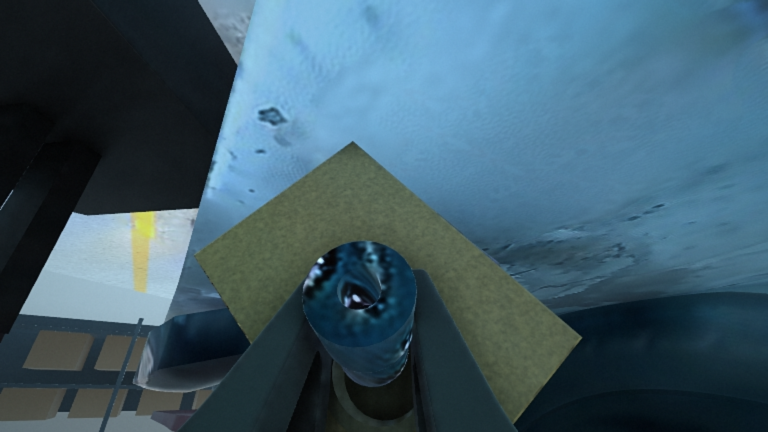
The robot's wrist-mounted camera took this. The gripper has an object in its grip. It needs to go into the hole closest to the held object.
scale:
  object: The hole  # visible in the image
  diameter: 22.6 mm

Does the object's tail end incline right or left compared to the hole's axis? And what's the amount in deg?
1° right
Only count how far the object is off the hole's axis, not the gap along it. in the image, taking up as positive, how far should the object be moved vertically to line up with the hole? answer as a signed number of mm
-4 mm
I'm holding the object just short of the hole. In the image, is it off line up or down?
up
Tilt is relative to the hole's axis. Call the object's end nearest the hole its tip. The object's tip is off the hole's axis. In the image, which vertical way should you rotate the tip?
Up
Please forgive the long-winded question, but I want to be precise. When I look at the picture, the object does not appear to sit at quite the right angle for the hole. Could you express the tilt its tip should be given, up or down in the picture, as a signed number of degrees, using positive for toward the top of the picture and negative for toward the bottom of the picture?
+10°
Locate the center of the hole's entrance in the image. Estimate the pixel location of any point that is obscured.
[380, 368]
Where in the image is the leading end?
[373, 348]
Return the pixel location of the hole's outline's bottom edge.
[380, 426]
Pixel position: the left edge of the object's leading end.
[339, 348]
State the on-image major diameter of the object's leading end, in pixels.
73
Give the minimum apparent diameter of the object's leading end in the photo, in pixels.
69
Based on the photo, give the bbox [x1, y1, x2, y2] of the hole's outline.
[332, 319, 428, 426]
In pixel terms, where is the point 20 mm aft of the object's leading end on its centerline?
[366, 317]
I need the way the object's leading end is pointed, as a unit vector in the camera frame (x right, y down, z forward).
[0.05, 0.62, 0.79]
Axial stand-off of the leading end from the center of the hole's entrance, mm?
Can't tell exactly when looking along the axis: roughly 0 to 10 mm. A side view would settle it.
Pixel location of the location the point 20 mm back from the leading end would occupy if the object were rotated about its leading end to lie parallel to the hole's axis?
[363, 336]
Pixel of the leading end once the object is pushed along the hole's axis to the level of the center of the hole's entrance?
[374, 349]
